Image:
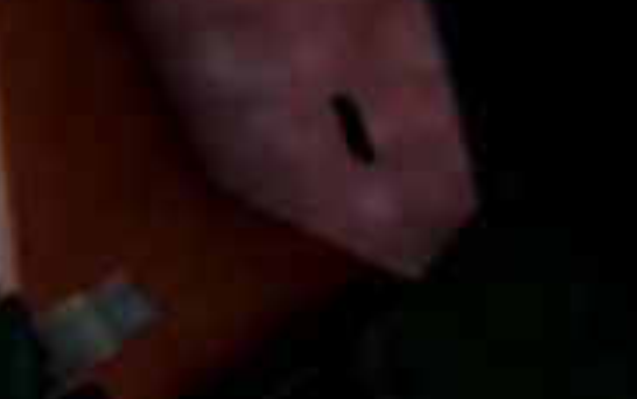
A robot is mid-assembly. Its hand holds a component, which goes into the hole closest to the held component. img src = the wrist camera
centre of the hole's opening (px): (353, 129)
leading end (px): (140, 290)
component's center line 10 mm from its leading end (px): (81, 331)
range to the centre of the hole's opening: 12.7 cm

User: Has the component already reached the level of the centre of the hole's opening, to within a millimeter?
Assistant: no
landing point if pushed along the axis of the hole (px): (373, 130)

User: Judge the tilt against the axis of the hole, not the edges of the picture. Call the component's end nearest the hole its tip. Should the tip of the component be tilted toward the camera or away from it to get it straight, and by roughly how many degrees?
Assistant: Away from the camera, 13.0°

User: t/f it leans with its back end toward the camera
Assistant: false

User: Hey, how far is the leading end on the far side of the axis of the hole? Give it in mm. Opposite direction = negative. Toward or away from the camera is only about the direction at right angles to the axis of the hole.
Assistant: -4.5
